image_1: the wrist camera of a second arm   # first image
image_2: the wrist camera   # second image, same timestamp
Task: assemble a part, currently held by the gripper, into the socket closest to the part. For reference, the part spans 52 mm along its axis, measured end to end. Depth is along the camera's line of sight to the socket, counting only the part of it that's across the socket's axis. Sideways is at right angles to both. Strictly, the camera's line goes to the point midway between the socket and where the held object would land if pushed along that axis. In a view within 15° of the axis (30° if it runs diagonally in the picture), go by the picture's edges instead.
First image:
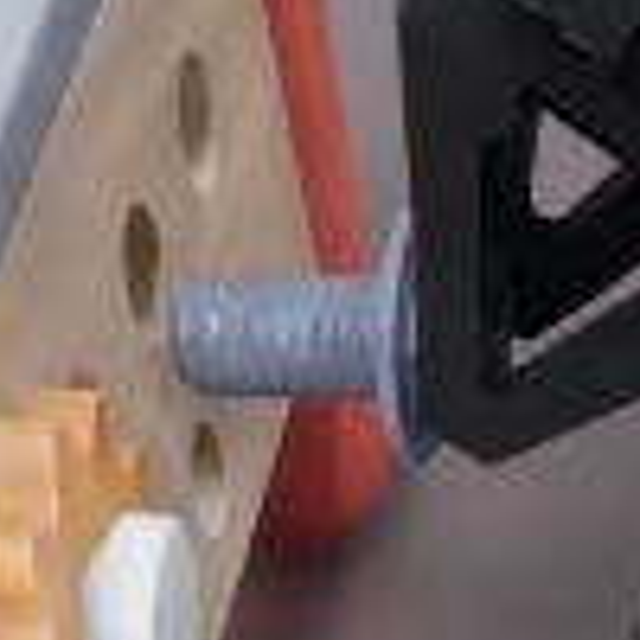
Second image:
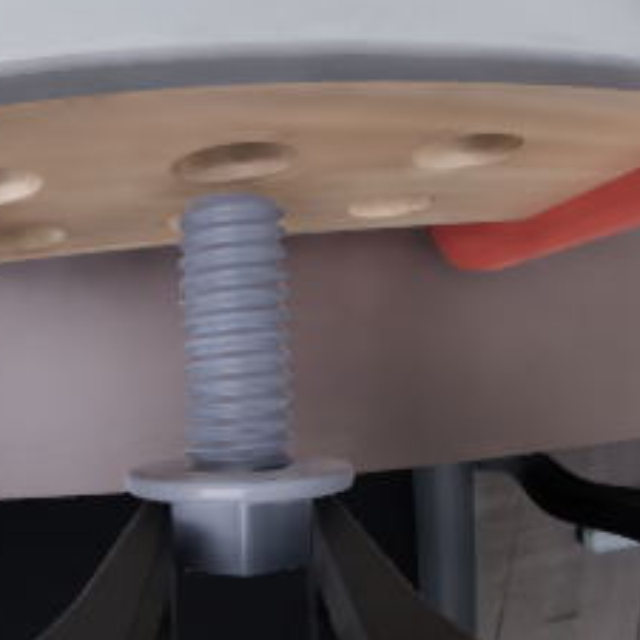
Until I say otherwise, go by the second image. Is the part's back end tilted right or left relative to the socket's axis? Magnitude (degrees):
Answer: 5° left
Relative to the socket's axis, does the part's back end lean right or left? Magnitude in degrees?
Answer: 5° left
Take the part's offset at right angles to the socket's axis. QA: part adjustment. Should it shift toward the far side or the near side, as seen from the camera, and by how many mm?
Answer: Near side, 10 mm
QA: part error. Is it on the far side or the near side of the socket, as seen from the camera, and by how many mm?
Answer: Far side, 10 mm
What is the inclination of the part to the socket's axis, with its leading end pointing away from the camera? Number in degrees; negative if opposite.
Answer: 0
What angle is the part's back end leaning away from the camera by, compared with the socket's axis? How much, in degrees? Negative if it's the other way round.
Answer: 0
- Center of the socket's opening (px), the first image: [146, 275]
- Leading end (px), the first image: [186, 334]
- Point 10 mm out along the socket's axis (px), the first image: [205, 270]
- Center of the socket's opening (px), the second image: [234, 162]
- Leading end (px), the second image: [234, 203]
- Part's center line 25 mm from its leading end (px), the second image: [239, 373]
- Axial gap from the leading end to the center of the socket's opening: 3 mm
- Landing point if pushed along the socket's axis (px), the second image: [231, 181]
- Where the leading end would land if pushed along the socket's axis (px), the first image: [167, 335]
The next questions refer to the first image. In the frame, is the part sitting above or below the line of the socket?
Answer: Below
